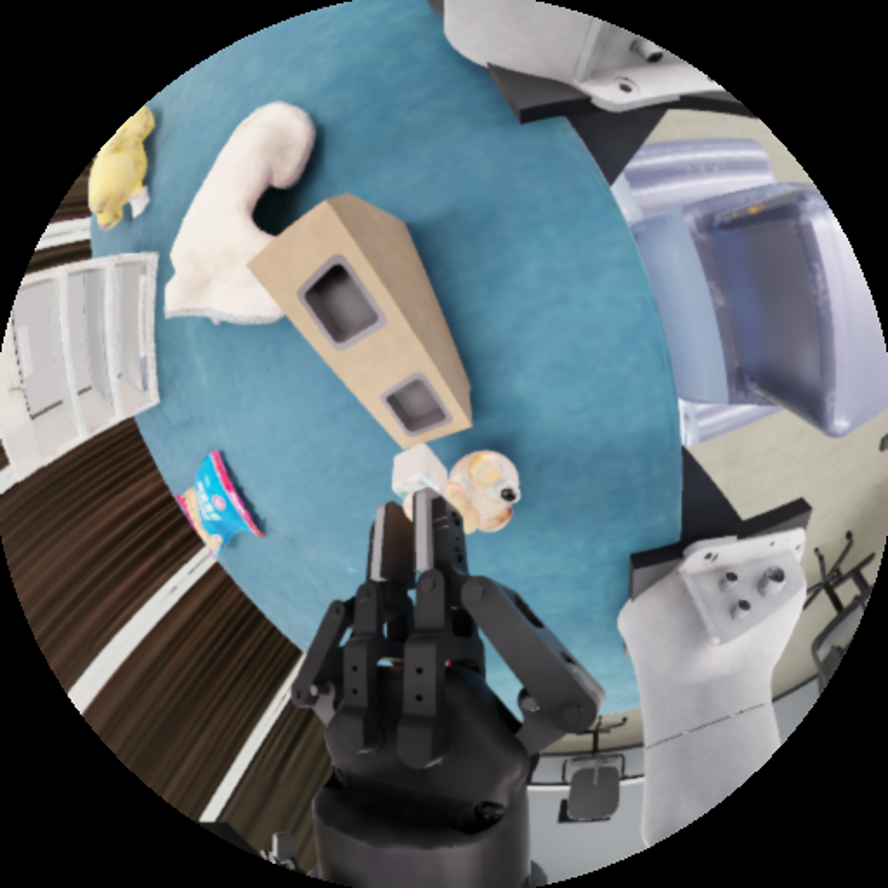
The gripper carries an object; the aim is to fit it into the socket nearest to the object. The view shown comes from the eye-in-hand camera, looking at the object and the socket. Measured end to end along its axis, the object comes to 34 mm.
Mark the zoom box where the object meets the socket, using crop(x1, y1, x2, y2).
crop(340, 370, 520, 550)
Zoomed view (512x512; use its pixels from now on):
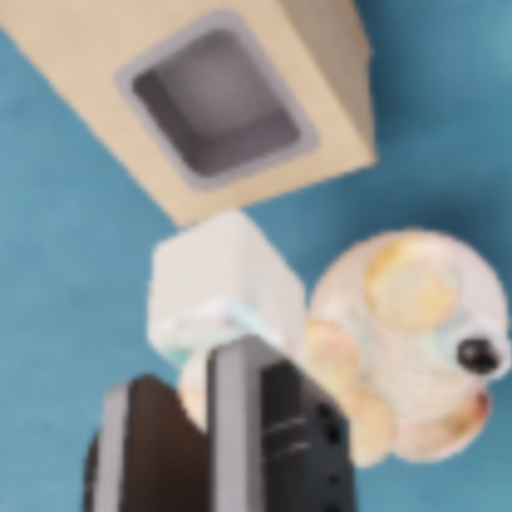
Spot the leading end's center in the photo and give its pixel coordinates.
(227, 266)
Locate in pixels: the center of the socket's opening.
(212, 108)
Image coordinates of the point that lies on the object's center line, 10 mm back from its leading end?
(225, 311)
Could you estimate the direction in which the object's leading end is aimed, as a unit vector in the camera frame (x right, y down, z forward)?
[-0.02, -0.75, 0.67]
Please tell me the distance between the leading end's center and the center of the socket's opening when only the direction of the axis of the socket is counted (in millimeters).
21.9
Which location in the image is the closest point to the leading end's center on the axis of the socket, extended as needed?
(205, 198)
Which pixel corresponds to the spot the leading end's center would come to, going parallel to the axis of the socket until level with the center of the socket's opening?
(231, 178)
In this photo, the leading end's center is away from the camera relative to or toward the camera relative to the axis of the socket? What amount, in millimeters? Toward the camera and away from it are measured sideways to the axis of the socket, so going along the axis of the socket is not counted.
18.6 mm away
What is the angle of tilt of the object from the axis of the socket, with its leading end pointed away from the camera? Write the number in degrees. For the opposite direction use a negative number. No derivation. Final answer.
+1
